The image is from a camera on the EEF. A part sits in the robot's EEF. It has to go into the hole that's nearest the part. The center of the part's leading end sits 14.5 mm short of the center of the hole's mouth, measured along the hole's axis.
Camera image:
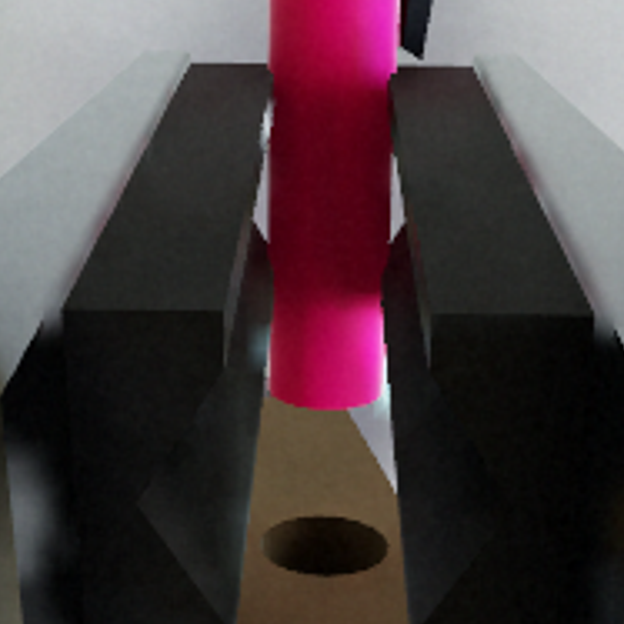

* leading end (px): [325, 388]
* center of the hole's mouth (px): [324, 544]
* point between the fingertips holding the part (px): [329, 184]
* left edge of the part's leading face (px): [268, 387]
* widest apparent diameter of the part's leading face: 115 px
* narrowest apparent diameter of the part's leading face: 41 px
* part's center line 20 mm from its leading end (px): [330, 177]
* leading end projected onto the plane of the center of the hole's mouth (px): [321, 524]
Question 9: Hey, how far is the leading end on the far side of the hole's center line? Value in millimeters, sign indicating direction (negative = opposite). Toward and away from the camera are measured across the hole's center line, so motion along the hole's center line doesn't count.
+4
